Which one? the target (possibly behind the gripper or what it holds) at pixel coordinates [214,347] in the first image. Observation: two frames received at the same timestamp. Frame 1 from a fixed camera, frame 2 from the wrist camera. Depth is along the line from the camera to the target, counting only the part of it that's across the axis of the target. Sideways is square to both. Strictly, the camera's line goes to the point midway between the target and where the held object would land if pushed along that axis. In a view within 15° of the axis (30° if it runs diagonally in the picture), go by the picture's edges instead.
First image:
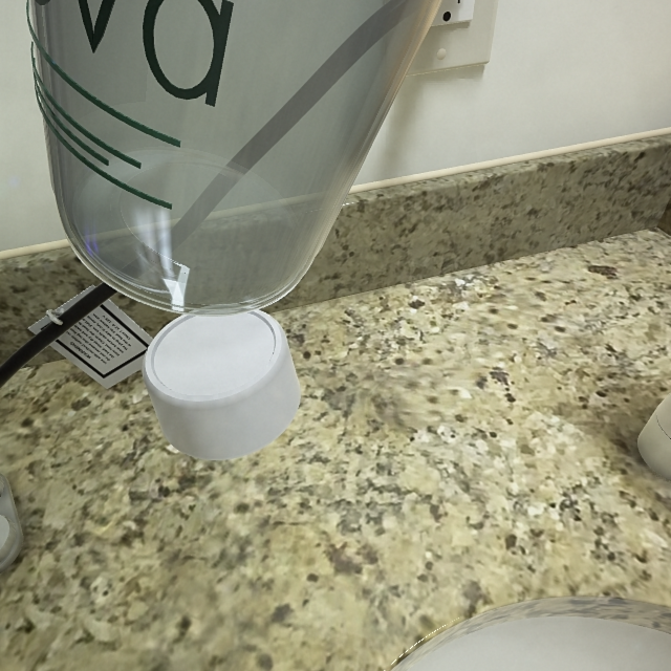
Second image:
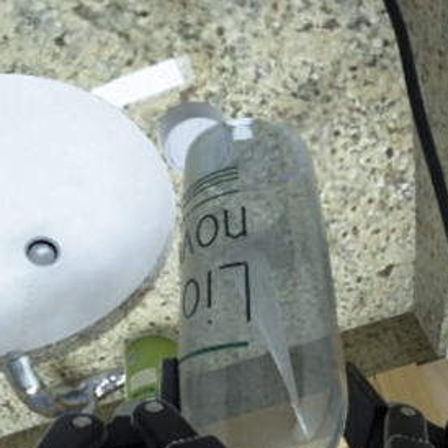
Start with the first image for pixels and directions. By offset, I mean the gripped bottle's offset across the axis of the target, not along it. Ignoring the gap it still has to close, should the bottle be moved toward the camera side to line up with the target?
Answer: Yes

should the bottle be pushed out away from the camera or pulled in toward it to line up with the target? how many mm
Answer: pulled in toward the camera, 18 mm

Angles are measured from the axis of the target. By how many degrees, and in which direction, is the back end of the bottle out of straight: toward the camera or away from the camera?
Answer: 16.7°, toward the camera

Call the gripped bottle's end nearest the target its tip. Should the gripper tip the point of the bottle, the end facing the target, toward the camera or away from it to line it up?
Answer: Toward the camera

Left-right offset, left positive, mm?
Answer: -4 mm

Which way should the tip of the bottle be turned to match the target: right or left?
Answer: Right

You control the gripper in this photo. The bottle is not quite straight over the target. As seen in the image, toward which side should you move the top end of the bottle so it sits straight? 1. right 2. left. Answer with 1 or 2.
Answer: 2

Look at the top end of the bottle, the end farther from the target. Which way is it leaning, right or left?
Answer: Right
